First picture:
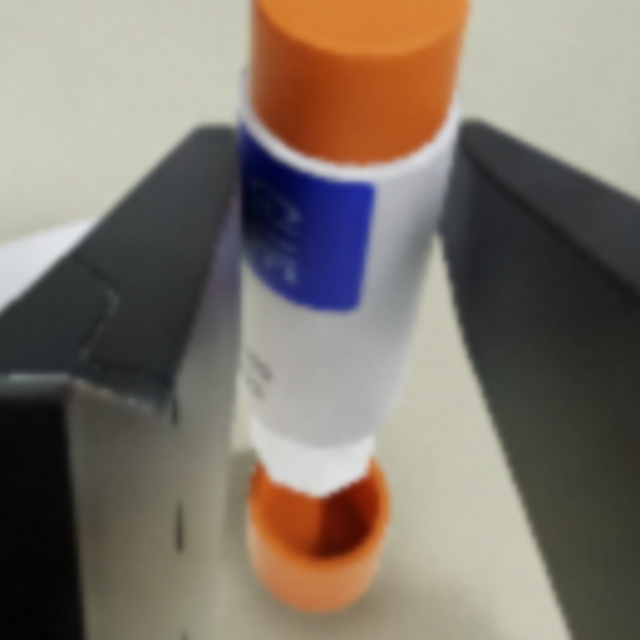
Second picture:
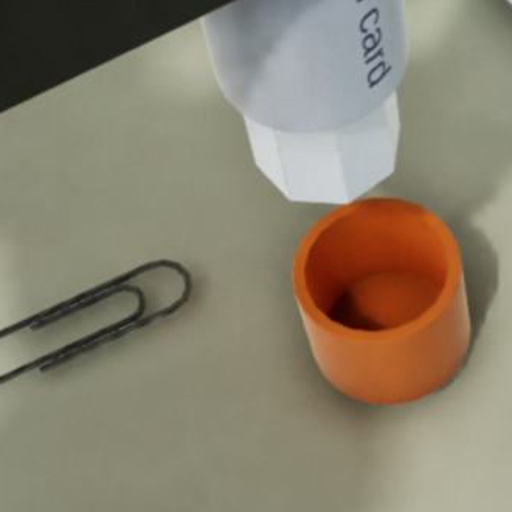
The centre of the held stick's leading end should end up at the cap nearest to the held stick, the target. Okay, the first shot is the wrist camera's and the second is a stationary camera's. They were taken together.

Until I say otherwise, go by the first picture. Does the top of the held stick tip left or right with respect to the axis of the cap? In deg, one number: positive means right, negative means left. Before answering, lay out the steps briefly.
Bottom at [312, 434]
50 mm back along its center line: [337, 195]
If it were straight, that would be at [331, 208]
The difference has a component of 5.0 px right
At about 10.01 px/mm, that's 5.0 / 10.01 = 0.5 mm
Its top leans asin(0.5 / 50) = 1° that way, so its bottom points left
Answer: +1
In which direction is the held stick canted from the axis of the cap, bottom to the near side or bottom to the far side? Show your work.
If it were straight, the held stick would be seen about 26° from end-on
It's seen about 27° from end-on
Its top leans 27 - 26 = 1° to the far side, so its bottom points to the near side
Answer: near side
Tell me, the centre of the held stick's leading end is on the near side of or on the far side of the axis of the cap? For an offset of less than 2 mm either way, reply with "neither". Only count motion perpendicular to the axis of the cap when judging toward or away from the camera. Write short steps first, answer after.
The first picture: bottom at [312, 434], cap at [318, 497]
The second picture: bottom at [328, 144], cap at [376, 267]
Let g be the gap along the axis, d the offset away from the first picture's camera, and s the offset to the right in the first picture
s ≈ -1.6 mm
In the first picture it looks 7.5 mm out along the axis: 0.39 g + 0.92 d + 0.01 s = 7.5
In the second picture it looks 14.9 mm out along the axis: 0.52 g - 0.1 d - 0.85 s = 14.9
Solving: g = 25.5 mm, d = -2.7 mm
Answer: near side
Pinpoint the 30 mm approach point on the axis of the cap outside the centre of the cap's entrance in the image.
[328, 403]
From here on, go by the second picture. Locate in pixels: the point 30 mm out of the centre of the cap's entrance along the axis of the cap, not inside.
[345, 129]
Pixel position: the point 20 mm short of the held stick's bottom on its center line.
[307, 33]
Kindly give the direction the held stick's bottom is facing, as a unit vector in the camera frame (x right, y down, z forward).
[0.03, 0.47, 0.88]
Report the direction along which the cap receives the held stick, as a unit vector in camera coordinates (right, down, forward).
[0.07, 0.47, 0.88]
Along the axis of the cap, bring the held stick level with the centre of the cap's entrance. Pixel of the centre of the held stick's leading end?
[356, 259]
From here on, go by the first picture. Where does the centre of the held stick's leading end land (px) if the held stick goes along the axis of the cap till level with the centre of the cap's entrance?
[306, 511]
